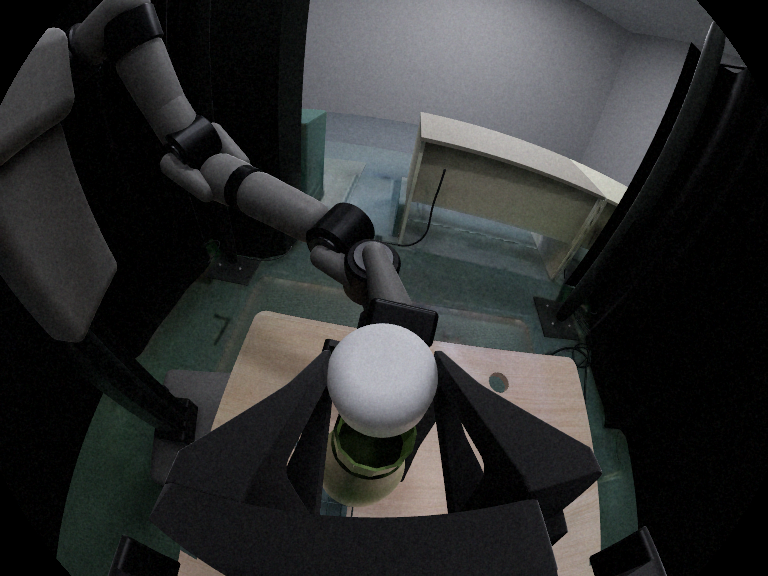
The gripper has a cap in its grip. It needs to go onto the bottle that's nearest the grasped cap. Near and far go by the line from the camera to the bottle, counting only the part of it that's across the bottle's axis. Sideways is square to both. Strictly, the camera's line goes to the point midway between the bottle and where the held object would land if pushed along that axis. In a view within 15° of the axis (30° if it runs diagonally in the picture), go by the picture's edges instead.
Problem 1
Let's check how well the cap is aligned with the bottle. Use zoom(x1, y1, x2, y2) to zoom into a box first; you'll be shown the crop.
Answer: zoom(250, 300, 490, 540)
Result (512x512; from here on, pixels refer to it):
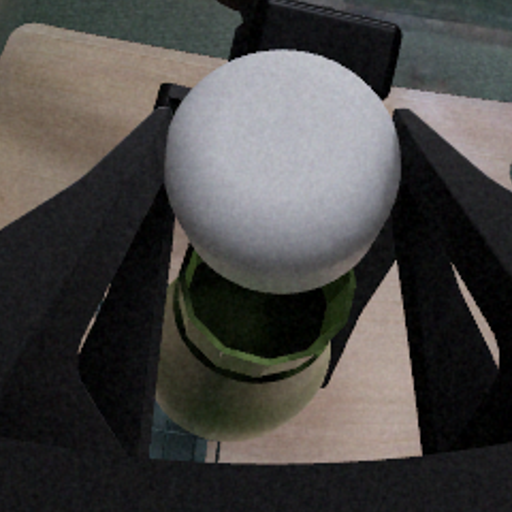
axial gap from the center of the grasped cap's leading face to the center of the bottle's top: 8.8 mm
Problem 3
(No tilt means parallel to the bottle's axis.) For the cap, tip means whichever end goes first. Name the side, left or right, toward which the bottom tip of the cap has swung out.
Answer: right
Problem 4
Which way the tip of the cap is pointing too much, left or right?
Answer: It points too much to the right.
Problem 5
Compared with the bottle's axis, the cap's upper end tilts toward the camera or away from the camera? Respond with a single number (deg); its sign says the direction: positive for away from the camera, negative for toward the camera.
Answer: -6.6
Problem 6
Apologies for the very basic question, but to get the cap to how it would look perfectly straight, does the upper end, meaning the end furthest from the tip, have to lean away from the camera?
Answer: Yes
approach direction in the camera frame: [-0.15, 0.66, 0.73]
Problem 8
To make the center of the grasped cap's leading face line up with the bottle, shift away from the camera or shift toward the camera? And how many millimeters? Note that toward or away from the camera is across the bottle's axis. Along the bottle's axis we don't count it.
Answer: 16.1 mm toward
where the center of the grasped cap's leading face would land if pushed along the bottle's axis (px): (275, 207)
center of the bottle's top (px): (268, 279)
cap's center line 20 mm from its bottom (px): (283, 158)
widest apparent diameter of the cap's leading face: 207 px
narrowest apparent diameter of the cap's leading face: 192 px
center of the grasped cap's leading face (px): (281, 192)
